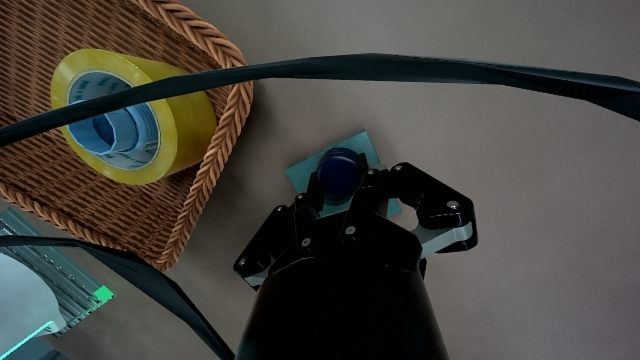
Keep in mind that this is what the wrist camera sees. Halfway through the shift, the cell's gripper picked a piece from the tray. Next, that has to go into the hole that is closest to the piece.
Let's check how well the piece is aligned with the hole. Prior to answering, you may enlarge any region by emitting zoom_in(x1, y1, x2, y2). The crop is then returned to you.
zoom_in(270, 70, 420, 220)
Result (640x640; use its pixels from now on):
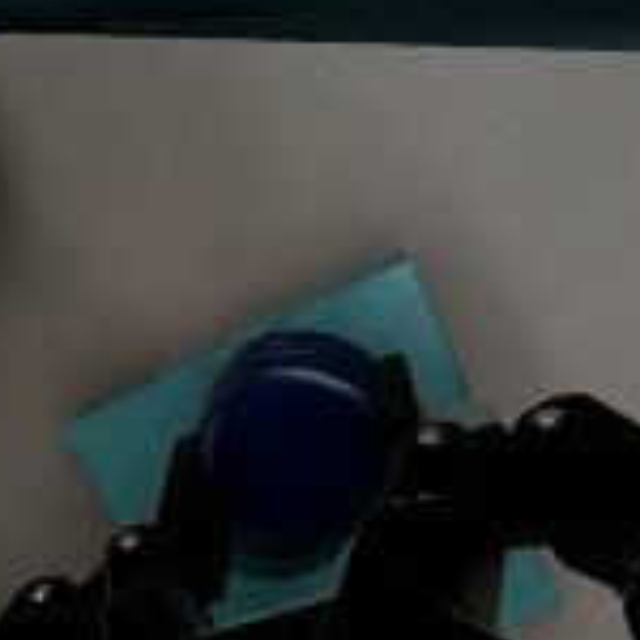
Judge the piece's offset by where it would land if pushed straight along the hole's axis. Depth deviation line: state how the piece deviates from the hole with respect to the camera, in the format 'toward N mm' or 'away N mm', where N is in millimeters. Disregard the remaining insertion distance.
toward 23.6 mm
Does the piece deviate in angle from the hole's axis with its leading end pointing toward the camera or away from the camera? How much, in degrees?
toward, 11 degrees
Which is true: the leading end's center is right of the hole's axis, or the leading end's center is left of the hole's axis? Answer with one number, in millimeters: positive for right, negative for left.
5.5
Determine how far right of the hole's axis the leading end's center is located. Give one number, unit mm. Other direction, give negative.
5.5
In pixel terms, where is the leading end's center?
(300, 420)
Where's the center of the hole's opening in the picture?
(271, 496)
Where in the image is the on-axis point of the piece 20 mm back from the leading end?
(300, 466)
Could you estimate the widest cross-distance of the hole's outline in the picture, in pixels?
188 px
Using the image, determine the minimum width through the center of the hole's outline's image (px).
173 px
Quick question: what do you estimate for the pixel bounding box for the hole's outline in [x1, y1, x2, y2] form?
[178, 406, 366, 580]
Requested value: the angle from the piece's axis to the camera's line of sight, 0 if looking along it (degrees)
29 degrees
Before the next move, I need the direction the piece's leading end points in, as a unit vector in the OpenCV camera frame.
[0.08, -0.53, 0.85]
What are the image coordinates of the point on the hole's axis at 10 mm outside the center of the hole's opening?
(269, 512)
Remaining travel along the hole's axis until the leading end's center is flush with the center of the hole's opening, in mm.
Can't tell exactly at this size: probably 0 to 20 mm. A closer look would help.
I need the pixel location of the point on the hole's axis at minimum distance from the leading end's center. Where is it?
(269, 513)
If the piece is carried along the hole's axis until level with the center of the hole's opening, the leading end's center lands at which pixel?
(301, 407)
